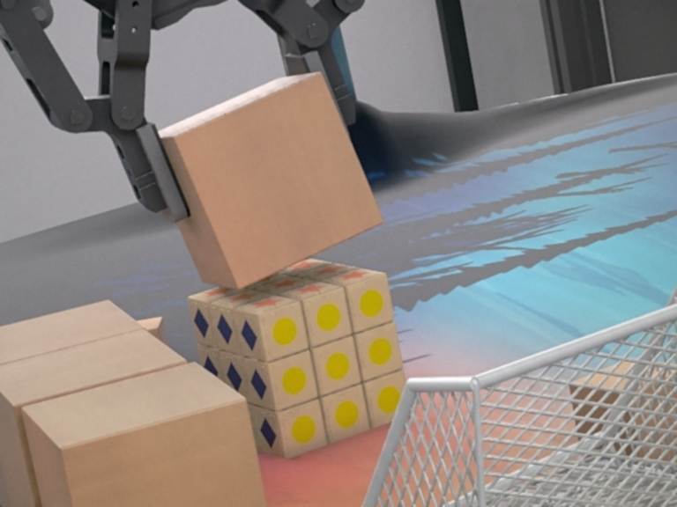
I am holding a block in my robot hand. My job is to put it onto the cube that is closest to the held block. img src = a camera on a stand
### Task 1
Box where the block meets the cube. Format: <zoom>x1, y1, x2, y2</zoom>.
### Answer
<zoom>80, 0, 490, 410</zoom>
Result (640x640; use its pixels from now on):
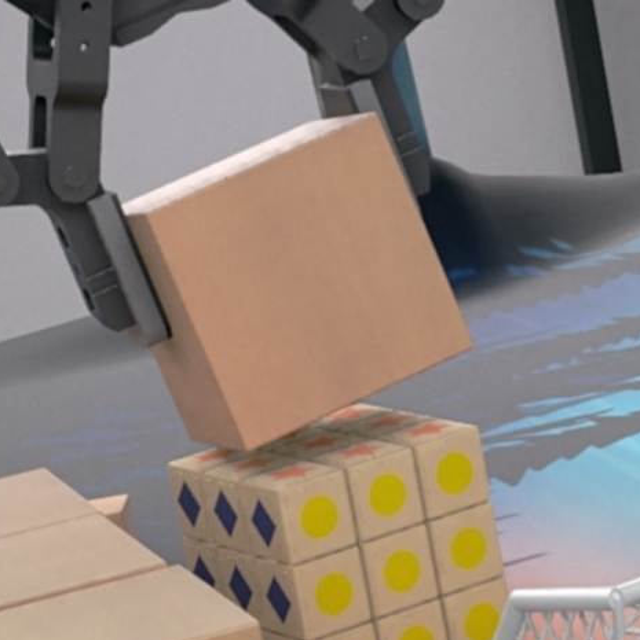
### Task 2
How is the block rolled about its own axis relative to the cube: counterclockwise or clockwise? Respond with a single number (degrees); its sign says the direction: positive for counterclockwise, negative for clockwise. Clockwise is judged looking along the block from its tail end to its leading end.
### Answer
-13
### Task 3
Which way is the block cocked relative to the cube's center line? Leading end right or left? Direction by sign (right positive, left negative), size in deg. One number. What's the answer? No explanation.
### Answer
12
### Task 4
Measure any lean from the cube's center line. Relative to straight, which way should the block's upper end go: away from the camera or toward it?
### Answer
Its upper end should go toward the camera.
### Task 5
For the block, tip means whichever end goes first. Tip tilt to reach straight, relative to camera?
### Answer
4° away from the camera.
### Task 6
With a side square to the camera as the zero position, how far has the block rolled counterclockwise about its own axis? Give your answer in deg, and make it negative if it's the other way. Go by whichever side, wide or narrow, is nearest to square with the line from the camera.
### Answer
13
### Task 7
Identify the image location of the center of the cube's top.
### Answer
(320, 442)
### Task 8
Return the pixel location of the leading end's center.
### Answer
(329, 395)
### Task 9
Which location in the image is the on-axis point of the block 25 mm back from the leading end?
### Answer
(289, 299)
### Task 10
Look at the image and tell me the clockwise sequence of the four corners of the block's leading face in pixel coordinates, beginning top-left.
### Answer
(190, 441), (406, 342), (476, 347), (247, 453)
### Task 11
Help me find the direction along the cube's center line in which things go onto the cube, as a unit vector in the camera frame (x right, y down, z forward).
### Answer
[0.18, 0.96, 0.21]
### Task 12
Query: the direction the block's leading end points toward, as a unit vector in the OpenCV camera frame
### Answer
[0.39, 0.91, 0.14]
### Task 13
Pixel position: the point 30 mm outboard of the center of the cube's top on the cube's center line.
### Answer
(297, 321)
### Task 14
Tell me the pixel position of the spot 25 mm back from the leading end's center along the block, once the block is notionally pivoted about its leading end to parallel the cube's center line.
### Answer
(310, 294)
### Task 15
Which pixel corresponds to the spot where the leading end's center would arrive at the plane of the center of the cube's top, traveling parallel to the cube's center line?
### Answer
(338, 439)
